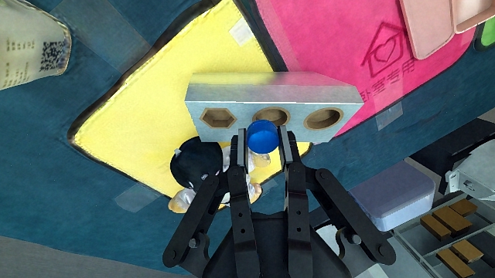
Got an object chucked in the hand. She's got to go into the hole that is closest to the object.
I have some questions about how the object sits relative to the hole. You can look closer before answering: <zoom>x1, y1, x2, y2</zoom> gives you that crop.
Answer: <zoom>190, 70, 290, 170</zoom>
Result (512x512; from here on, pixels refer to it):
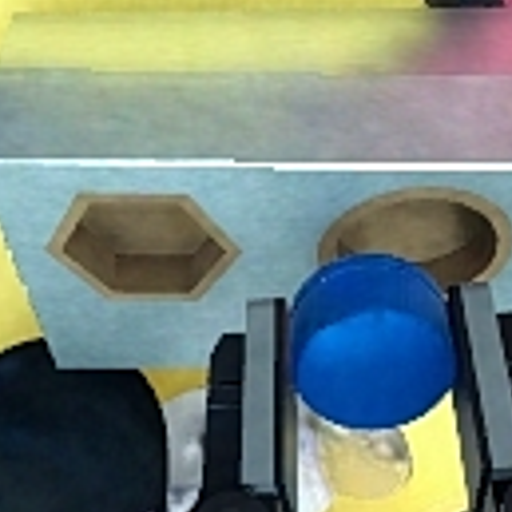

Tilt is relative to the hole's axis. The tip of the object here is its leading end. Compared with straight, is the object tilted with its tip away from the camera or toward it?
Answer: It's tilted with its tip away from the camera.

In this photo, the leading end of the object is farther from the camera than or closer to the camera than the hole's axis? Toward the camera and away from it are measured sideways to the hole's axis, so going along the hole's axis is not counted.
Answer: closer

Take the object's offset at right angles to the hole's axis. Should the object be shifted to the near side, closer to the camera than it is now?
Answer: No
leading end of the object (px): (367, 317)
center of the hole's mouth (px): (415, 253)
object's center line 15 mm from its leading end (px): (372, 369)
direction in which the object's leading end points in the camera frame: [0.02, -0.65, 0.76]
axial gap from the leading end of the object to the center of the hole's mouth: 19.8 mm
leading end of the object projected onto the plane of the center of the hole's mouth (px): (361, 235)
